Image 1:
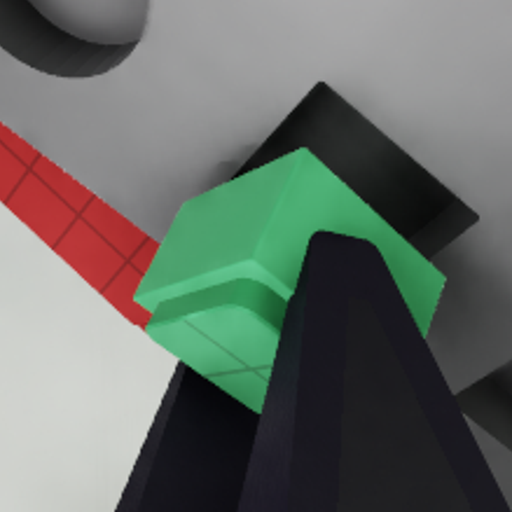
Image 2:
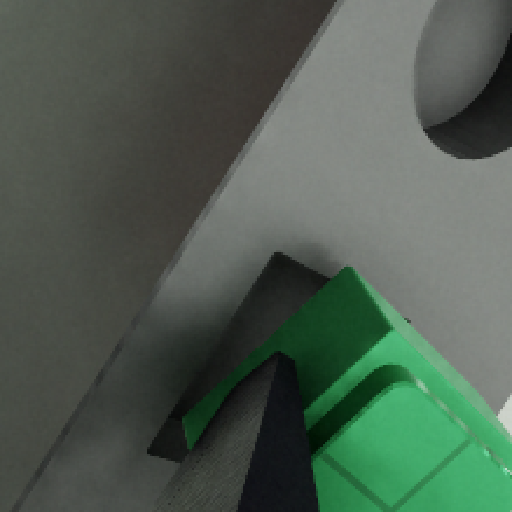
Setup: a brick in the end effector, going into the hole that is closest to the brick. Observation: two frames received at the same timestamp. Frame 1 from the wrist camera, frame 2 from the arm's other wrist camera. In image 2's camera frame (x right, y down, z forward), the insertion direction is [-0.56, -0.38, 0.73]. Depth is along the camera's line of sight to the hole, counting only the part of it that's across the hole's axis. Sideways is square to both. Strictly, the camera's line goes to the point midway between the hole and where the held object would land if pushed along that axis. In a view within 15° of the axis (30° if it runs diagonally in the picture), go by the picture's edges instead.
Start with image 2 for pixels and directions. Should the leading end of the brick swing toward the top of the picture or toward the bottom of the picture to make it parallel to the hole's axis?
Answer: Down
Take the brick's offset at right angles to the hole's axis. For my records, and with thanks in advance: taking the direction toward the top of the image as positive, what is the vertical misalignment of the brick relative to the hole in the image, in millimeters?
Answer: +2.3 mm
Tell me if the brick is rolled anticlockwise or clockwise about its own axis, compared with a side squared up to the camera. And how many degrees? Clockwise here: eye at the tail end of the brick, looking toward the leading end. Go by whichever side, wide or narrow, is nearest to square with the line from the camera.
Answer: Anticlockwise, 18 deg
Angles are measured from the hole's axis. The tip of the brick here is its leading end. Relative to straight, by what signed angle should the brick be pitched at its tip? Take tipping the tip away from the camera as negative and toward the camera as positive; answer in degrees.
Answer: +18°
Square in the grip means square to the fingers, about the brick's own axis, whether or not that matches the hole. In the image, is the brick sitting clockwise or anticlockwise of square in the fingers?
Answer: clockwise
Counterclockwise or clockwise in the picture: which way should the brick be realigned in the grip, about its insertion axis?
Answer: counterclockwise
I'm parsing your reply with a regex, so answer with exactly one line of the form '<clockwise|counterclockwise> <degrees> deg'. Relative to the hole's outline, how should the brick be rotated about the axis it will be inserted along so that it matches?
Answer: counterclockwise 11 deg
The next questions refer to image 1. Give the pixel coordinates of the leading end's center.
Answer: (309, 239)
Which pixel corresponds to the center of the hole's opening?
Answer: (336, 212)
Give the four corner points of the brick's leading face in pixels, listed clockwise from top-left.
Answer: (181, 202), (304, 145), (447, 278), (313, 309)
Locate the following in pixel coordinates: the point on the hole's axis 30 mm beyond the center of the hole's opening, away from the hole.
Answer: (288, 327)
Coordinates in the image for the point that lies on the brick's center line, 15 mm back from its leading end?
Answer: (274, 317)
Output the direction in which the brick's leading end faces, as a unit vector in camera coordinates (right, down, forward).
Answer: [0.36, -0.81, 0.47]
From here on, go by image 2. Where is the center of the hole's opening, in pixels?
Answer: (288, 382)
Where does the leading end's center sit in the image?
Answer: (336, 406)
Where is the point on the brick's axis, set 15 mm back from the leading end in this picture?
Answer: (367, 468)
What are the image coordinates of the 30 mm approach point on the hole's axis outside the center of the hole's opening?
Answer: (414, 506)
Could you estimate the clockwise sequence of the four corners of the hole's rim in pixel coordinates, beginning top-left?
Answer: (275, 250), (412, 321), (299, 494), (144, 453)
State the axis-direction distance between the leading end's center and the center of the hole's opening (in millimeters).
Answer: 10.4 mm
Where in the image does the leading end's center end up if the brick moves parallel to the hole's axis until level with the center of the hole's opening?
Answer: (296, 369)
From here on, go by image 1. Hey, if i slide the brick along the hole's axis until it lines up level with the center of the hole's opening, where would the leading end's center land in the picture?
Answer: (324, 204)
